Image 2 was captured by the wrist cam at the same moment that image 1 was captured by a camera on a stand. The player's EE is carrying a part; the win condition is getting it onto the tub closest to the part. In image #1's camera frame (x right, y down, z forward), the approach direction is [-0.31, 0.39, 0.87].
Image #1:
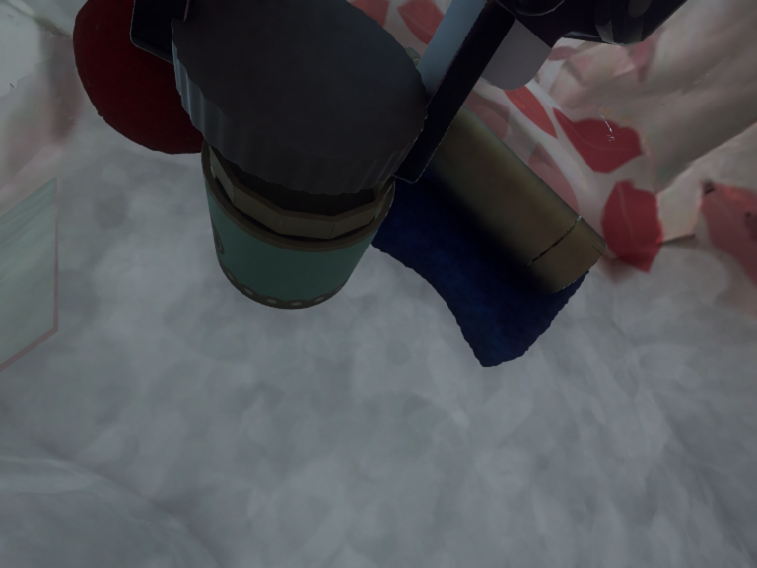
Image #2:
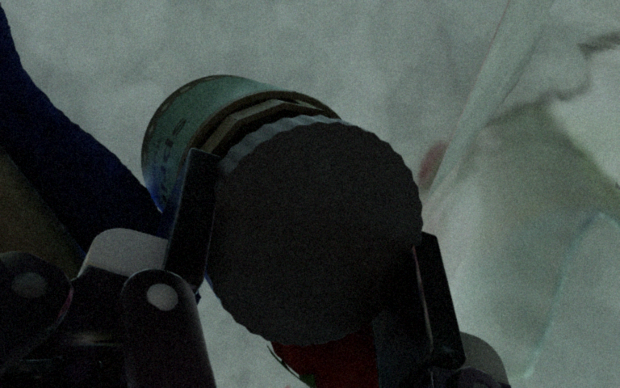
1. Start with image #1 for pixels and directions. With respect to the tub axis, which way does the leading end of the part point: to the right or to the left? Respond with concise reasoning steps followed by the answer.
Leading end at [305, 101]
10 mm back along its center line: [316, 58]
If it were straight, that would be at [312, 58]
The difference has a component of 3.2 px to the right
At about 5.51 px/mm, that's 3.2 / 5.51 = 0.6 mm
Its rear end leans asin(0.6 / 10) = 3° that way, so its leading end points to the left
Final answer: Left

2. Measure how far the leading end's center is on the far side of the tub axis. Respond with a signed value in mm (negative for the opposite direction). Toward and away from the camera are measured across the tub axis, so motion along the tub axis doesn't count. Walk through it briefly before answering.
Image #1: leading end at [305, 101], tub at [310, 141]
Image #2: leading end at [303, 224], tub at [287, 196]
Let g be the gap along the axis, d the offset away from image #1's camera, and s the offset to the right in image #1
s ≈ -2.6 mm
In image #1 it looks 7.7 mm out along the axis: 0.7 g + 0.71 d + 0.01 s = 7.7
In image #2 it looks 3.3 mm across the axis (down is positive): 0.96 d + 0.26 s = 3.3
Solving: g = 6.8 mm, d = 4.1 mm
Final answer: 4.1

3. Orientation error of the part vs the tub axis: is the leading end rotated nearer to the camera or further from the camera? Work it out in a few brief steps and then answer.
If it were straight, the part would be seen about 49° from end-on
It's seen about 51° from end-on
Its rear end leans 51 - 49 = 2° further from the camera, so its leading end points nearer to the camera
Final answer: Nearer
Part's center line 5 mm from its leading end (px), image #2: [311, 231]
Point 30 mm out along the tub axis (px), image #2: [348, 234]
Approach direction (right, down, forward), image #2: [-0.41, -0.23, 0.88]
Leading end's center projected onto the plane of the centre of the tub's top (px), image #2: [291, 216]
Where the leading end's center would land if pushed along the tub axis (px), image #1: [301, 125]

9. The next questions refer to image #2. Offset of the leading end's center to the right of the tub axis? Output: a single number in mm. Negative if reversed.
1.1

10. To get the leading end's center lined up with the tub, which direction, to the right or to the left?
Left
